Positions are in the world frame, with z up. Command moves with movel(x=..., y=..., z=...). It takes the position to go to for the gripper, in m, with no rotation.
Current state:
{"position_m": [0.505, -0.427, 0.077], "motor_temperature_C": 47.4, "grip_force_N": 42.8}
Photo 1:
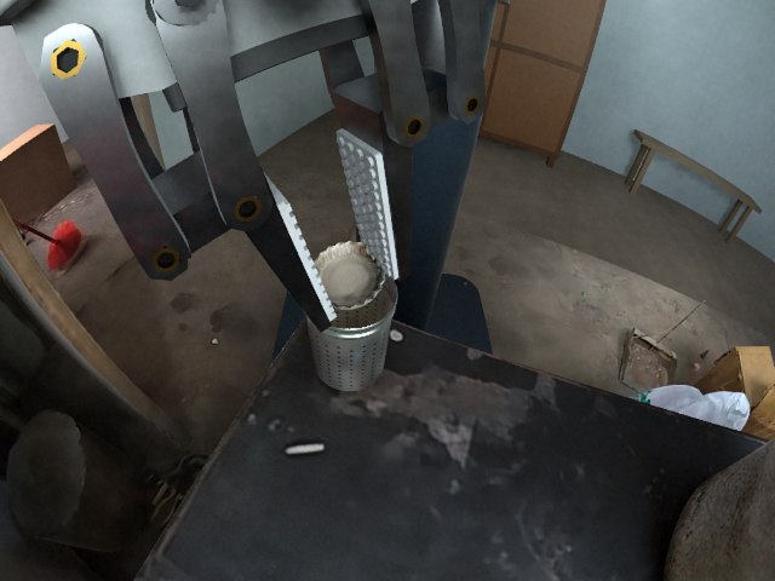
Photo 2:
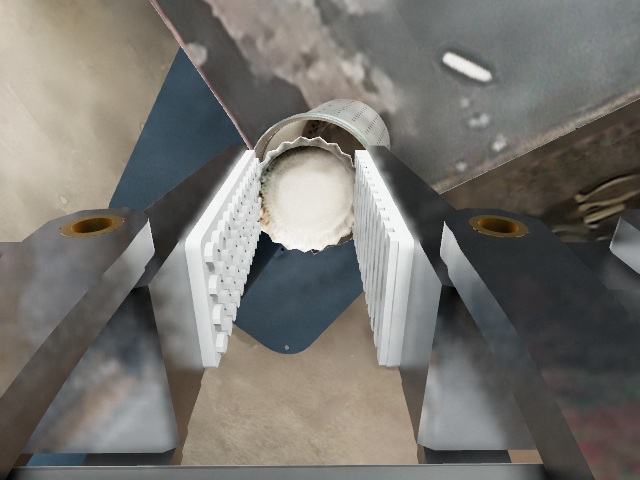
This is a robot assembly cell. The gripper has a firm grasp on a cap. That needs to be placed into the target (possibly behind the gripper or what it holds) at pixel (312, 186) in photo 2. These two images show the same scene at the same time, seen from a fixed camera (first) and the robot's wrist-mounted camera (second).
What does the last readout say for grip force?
42.8 N
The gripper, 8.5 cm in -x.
movel(x=0.420, y=-0.427, z=0.077)
